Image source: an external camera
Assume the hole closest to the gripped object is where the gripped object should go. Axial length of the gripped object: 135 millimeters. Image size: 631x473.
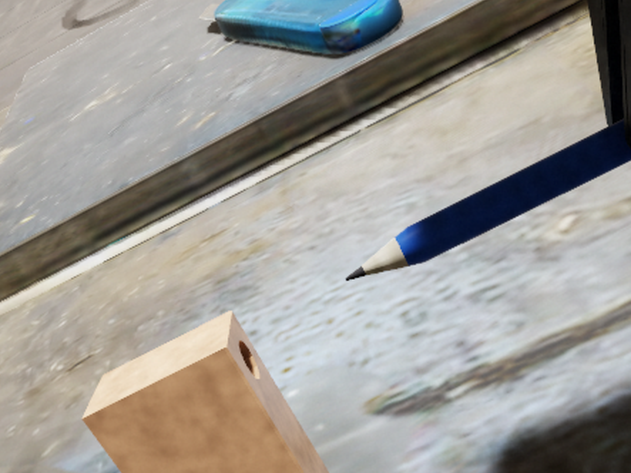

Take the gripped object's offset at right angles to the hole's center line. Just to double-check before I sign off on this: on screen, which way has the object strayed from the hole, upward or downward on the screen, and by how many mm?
Upward, 6 mm
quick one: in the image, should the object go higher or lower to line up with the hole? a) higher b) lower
b
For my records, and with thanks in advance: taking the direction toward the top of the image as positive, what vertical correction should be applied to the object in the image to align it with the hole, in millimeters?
-6 mm
